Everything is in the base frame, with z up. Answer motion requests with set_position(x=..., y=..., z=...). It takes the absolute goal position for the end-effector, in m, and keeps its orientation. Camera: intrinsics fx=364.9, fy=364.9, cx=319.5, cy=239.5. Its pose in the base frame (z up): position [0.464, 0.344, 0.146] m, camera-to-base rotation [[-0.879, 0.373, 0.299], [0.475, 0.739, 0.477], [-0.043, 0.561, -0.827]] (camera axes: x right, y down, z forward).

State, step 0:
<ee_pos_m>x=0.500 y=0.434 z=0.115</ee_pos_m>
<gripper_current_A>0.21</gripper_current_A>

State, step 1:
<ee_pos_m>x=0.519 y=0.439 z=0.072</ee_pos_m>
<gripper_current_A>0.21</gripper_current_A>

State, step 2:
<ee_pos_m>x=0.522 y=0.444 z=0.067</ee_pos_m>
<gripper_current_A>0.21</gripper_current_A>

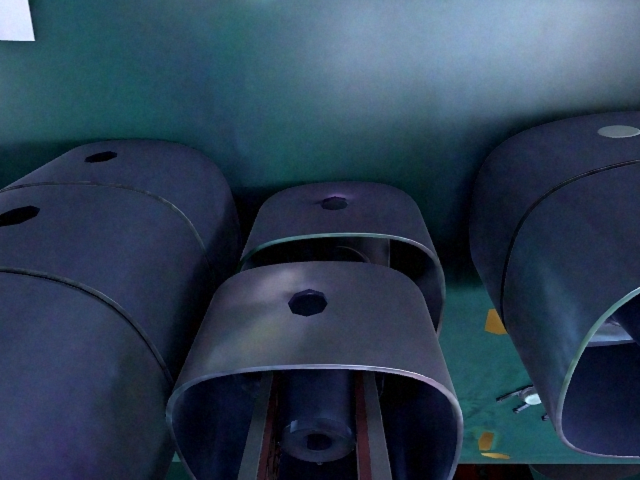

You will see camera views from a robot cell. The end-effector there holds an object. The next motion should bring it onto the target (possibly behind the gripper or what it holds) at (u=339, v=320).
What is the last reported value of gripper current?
0.21 A
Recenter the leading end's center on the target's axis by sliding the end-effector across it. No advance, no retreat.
set_position(x=0.513, y=0.443, z=0.067)
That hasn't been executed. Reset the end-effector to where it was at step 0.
set_position(x=0.500, y=0.434, z=0.115)
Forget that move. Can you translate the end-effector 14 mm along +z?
set_position(x=0.522, y=0.444, z=0.081)
